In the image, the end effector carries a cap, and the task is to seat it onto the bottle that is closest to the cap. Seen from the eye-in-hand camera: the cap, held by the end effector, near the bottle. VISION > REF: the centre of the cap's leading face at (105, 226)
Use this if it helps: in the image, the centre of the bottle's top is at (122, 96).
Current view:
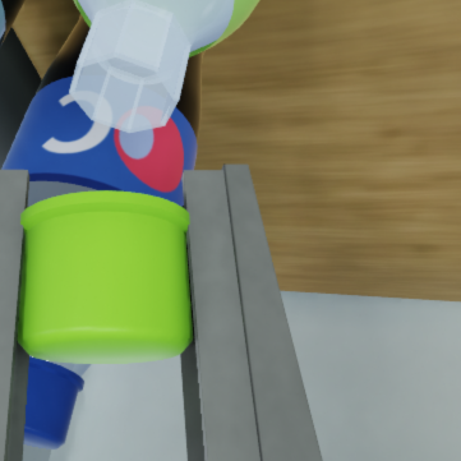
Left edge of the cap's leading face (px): (16, 223)
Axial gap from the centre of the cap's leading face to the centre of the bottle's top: 38 mm
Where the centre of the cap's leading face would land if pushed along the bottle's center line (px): (143, 86)
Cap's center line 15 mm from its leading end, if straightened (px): (85, 300)
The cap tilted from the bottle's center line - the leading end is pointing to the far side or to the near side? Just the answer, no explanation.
Near side
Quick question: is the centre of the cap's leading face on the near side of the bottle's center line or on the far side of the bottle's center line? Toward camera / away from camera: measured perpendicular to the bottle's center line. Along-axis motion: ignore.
Near side
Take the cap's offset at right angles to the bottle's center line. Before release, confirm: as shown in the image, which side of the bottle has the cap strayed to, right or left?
Right
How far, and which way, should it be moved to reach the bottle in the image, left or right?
4 mm left
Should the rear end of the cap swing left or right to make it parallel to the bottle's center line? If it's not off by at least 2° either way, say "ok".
Left
